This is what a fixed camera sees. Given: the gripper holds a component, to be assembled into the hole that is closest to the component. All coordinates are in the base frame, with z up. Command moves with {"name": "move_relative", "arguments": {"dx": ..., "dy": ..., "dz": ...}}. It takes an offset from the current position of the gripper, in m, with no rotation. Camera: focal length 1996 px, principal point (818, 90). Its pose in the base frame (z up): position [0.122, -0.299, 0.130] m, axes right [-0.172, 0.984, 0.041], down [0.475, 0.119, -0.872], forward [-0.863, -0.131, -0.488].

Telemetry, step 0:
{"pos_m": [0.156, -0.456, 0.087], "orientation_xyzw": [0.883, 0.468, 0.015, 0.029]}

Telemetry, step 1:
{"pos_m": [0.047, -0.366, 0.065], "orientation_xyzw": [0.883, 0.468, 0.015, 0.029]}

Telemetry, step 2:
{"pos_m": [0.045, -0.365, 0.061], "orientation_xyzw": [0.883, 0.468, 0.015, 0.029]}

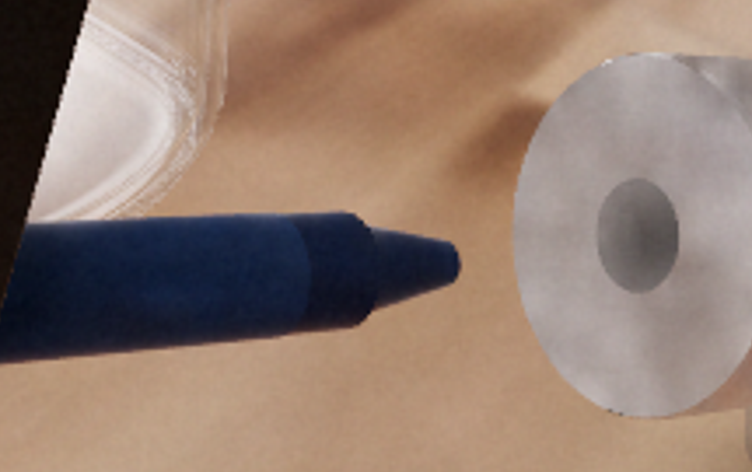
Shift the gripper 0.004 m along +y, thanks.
{"name": "move_relative", "arguments": {"dx": 0.000, "dy": 0.004, "dz": 0.000}}

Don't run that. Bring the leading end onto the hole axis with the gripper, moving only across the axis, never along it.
{"name": "move_relative", "arguments": {"dx": 0.000, "dy": 0.001, "dz": 0.002}}
